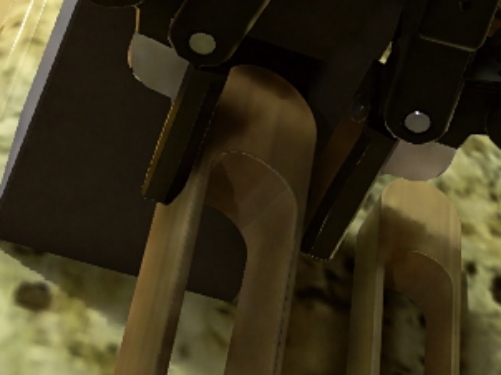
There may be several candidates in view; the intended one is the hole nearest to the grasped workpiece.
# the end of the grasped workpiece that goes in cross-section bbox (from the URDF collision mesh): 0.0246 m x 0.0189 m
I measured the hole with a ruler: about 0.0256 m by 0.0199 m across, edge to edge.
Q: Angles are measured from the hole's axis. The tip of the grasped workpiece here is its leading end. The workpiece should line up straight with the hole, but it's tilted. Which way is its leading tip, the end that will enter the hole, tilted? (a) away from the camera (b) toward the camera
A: a
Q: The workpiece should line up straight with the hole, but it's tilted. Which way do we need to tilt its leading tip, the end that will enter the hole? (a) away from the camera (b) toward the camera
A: b
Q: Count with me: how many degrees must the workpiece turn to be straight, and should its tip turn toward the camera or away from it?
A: 2 degrees, toward the camera.
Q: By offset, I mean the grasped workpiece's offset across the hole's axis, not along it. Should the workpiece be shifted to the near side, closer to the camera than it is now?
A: Yes
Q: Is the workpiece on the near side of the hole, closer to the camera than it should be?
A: No
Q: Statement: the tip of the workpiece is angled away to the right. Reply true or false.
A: true
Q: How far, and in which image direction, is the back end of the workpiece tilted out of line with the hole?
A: 4° to the left
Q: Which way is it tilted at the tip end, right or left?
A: right
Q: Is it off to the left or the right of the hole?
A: left
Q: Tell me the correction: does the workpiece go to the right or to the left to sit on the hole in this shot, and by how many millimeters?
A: To the right, 2.8 millimeters
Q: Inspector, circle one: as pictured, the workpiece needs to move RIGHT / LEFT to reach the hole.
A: Right
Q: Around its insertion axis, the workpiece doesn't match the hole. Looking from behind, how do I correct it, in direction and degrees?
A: Counter-clockwise by 12°
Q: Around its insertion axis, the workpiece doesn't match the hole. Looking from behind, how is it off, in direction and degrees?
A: Clockwise by 12°
